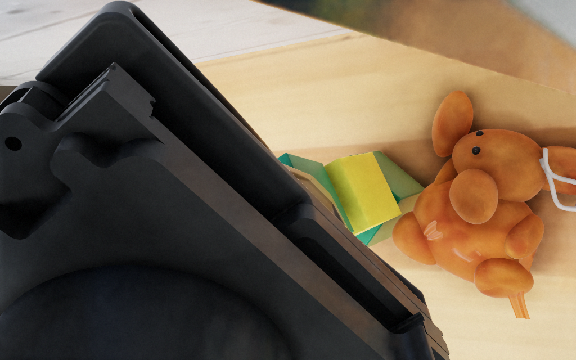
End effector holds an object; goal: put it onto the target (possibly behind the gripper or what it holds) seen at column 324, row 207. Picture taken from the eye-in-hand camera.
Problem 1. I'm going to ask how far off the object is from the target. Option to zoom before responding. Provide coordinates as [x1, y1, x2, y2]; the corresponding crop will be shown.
[220, 120, 400, 300]
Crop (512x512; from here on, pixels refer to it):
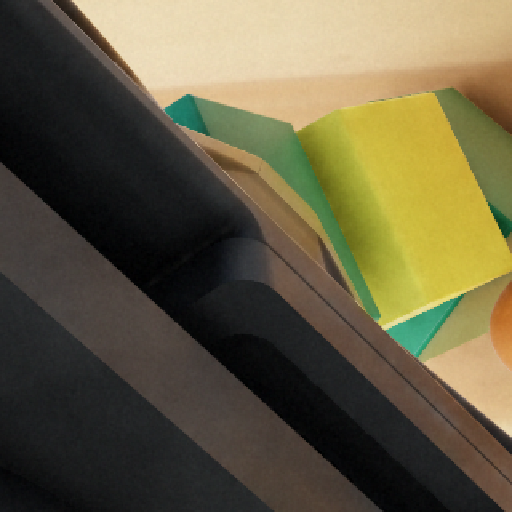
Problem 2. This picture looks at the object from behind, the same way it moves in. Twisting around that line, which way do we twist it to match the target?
Clockwise.
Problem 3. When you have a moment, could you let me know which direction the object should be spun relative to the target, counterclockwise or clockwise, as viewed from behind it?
Clockwise
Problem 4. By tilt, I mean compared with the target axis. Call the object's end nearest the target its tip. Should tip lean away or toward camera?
toward
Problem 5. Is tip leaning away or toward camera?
away
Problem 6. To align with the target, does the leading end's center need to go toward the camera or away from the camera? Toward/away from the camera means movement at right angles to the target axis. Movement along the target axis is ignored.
toward
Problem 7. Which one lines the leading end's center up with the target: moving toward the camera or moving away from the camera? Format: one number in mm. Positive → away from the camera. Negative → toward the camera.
-5.1
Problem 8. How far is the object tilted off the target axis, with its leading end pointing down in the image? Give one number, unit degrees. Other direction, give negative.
10
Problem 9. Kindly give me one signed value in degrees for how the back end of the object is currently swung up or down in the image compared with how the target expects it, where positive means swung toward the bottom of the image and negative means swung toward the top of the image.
-10°
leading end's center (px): (249, 268)
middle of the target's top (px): (297, 249)
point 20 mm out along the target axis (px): (216, 273)
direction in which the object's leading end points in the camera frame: [0.48, 0.10, 0.87]
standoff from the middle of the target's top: 4.9 mm
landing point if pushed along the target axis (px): (268, 262)
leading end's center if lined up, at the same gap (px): (278, 254)
